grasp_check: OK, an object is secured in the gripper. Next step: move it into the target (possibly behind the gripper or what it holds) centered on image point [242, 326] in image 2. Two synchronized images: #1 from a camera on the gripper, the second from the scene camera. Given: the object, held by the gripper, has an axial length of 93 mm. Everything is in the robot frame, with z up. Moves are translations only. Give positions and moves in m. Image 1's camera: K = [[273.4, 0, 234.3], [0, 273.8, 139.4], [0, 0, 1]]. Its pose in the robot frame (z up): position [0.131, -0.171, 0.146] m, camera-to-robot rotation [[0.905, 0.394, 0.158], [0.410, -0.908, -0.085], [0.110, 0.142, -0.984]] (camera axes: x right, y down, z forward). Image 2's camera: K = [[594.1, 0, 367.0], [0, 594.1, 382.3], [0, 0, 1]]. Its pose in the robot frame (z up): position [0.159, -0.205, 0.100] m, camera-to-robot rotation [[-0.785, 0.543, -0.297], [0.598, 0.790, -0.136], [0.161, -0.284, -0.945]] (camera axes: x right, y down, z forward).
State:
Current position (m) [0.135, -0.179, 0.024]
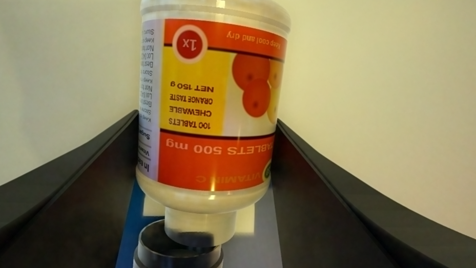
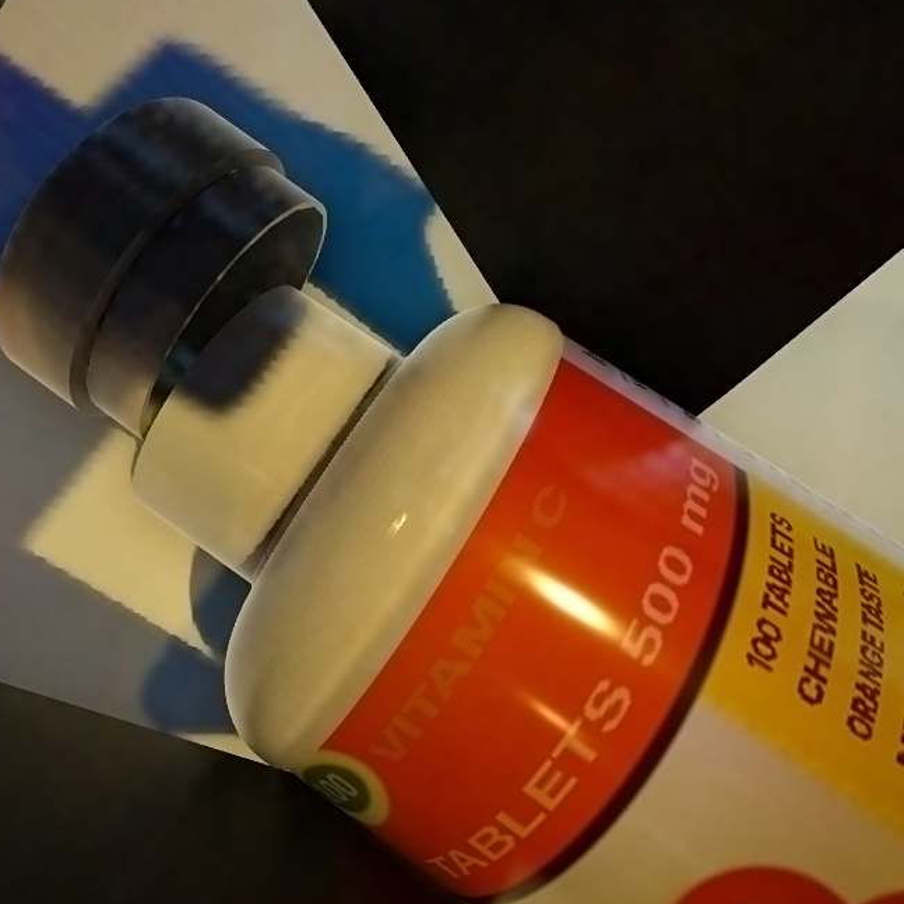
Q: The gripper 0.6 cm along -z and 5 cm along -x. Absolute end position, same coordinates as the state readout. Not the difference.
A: [0.085, -0.179, 0.018]
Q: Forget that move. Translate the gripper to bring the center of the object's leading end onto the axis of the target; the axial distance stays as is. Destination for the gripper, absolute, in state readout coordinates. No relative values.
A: [0.127, -0.181, 0.026]
